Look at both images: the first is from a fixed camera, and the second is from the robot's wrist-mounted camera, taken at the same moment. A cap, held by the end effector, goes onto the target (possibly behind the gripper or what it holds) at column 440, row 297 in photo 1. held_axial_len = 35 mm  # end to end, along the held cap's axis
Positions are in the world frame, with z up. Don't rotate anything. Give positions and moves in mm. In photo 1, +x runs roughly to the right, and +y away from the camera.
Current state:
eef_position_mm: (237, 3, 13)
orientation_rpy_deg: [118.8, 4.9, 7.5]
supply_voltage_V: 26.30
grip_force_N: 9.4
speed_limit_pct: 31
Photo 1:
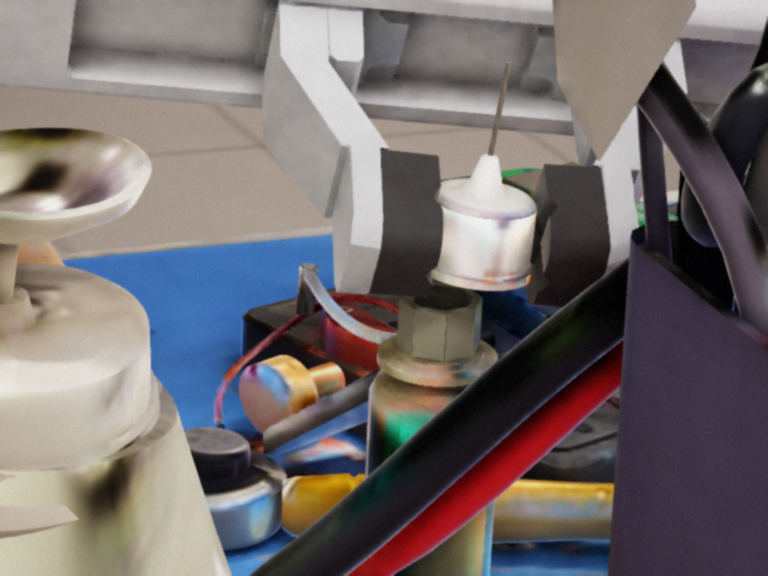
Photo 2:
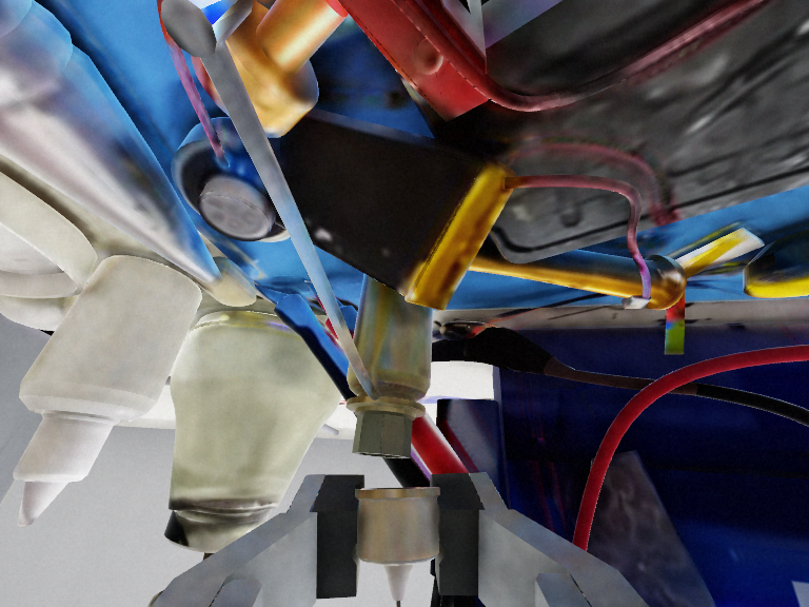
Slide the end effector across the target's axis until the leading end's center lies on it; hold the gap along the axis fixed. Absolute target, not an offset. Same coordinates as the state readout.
(232, 5, 13)
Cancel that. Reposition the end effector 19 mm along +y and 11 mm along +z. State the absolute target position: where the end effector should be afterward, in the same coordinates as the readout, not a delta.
(237, 22, 24)
